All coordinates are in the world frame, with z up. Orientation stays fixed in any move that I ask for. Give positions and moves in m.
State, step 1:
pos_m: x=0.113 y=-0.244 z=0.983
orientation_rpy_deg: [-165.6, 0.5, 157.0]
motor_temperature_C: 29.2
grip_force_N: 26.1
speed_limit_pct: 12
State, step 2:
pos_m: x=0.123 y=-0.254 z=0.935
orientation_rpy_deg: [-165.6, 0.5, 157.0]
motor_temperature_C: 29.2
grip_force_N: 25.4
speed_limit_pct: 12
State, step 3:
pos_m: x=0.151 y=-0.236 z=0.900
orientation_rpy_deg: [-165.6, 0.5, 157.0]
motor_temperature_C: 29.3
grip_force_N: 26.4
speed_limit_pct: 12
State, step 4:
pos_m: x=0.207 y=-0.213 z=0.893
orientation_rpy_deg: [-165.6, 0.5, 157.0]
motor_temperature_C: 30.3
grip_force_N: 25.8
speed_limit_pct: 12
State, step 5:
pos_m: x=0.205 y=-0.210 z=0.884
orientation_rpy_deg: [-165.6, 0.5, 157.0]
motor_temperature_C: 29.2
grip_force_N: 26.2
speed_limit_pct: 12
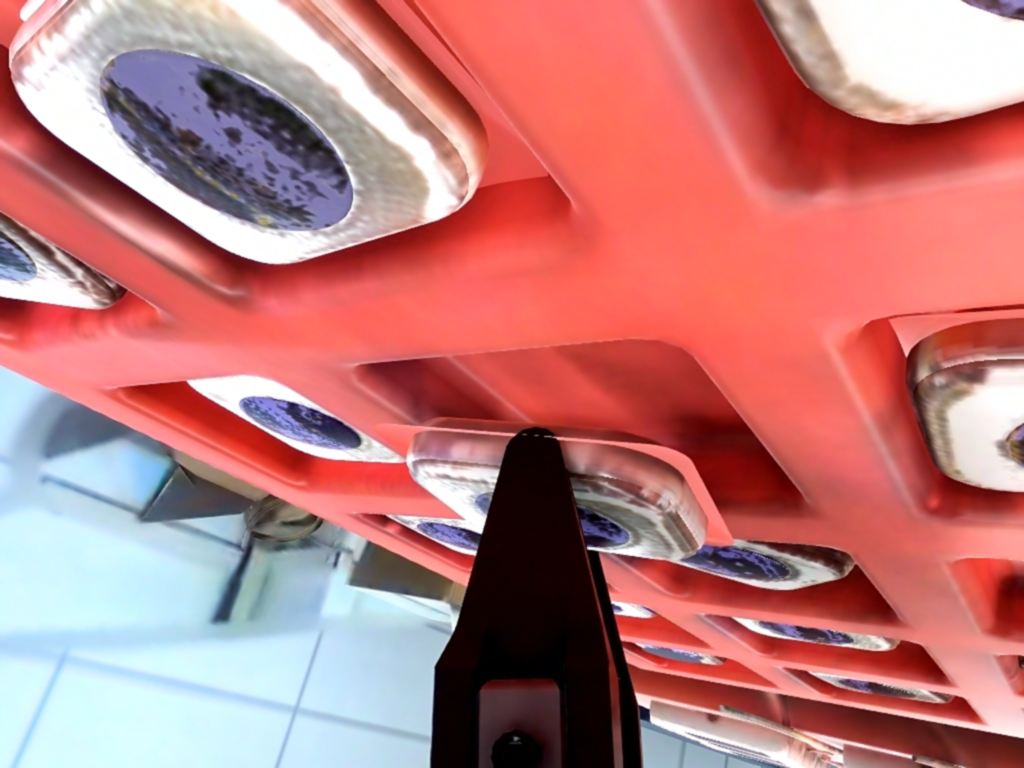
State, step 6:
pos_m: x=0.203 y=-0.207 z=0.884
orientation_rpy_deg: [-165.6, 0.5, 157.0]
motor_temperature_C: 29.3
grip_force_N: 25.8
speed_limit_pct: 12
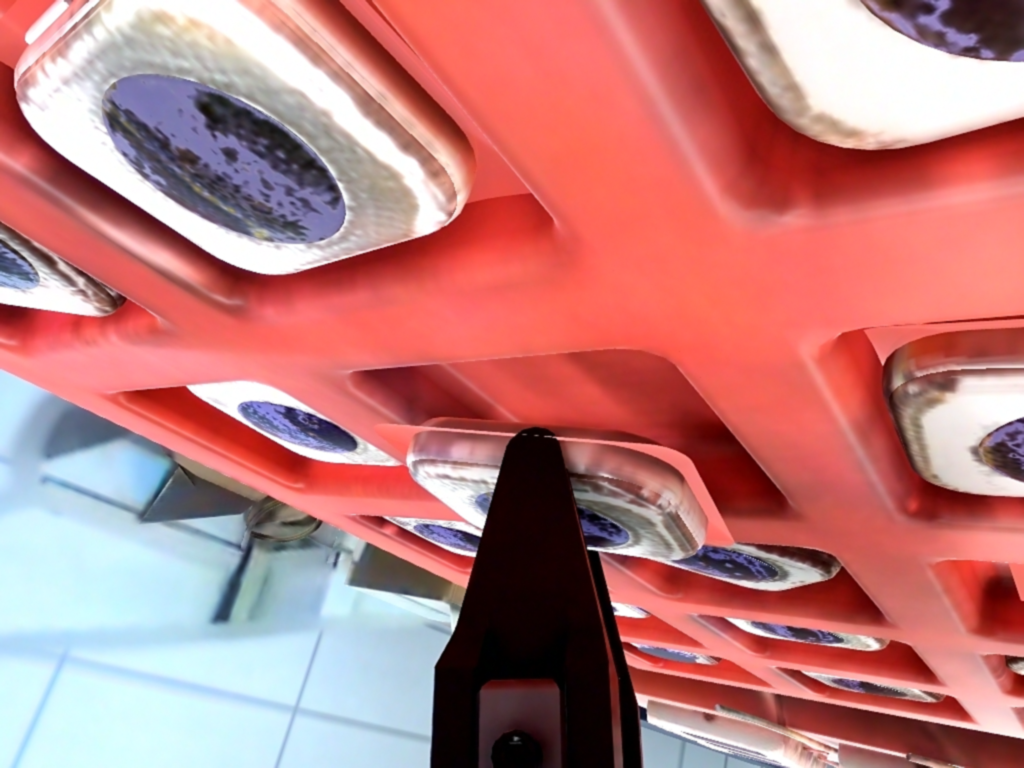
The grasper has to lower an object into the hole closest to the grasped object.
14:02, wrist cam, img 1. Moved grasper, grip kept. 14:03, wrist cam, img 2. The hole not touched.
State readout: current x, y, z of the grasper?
x=0.203 y=-0.207 z=0.884

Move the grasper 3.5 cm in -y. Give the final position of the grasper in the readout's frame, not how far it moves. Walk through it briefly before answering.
Now at x=0.203 y=-0.207 z=0.884
Move by x=0.000 y=-0.035 z=0.000
x: 0.203 + 0.000 = 0.203
y: -0.207 - 0.035 = -0.242
z: 0.884 + 0.000 = 0.884
Answer: x=0.203 y=-0.242 z=0.884

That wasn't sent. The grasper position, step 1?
x=0.113 y=-0.244 z=0.983

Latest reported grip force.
25.8 N
